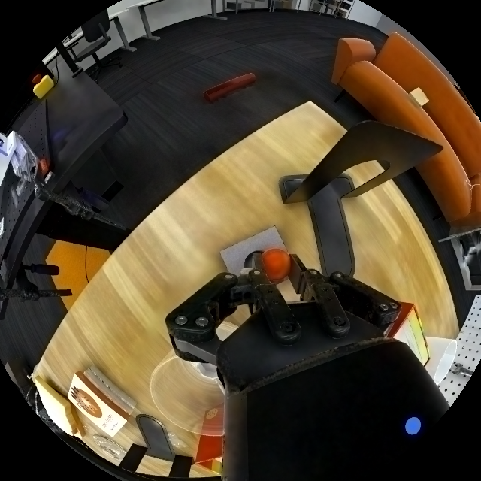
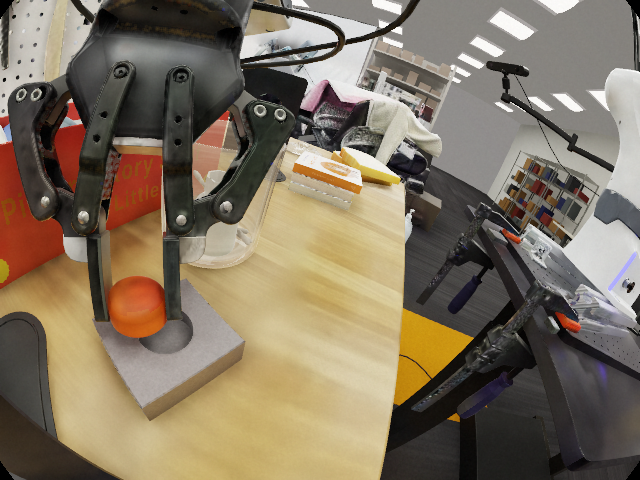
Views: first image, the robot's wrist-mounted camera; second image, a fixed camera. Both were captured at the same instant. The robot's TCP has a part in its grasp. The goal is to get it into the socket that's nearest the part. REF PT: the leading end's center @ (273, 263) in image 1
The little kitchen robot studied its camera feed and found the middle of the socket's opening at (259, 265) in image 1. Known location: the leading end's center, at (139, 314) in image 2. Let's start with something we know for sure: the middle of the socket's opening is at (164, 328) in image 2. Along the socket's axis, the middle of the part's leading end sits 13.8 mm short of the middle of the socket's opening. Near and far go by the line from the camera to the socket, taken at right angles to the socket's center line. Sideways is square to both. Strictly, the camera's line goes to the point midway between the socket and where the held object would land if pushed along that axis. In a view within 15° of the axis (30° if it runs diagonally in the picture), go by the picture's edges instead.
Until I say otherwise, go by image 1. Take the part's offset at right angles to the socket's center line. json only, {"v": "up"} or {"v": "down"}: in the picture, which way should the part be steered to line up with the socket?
{"v": "down"}
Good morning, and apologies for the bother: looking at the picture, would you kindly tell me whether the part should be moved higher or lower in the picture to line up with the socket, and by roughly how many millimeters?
Lower, by 1 mm
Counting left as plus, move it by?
12 mm
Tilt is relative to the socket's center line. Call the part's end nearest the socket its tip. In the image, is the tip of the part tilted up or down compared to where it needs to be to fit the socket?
up
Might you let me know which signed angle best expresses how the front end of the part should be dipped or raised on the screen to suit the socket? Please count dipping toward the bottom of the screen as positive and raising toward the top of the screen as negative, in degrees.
+6°
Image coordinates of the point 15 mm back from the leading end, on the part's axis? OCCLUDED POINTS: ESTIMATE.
(277, 265)
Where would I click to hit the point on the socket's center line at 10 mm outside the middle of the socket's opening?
(260, 265)
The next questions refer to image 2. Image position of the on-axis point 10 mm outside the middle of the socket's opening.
(162, 316)
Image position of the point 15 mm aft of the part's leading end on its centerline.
(134, 290)
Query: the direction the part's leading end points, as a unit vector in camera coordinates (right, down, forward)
[-0.25, 0.87, 0.42]
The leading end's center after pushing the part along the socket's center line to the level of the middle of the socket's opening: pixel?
(143, 331)
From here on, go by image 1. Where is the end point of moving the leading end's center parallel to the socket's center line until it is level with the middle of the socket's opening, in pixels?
(270, 264)
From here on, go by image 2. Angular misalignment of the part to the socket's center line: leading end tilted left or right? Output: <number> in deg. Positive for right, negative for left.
0
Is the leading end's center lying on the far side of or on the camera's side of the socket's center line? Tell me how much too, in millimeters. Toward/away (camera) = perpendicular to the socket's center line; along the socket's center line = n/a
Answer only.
0 mm
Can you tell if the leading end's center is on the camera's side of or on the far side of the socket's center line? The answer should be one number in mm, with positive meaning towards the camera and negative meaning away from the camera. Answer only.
0
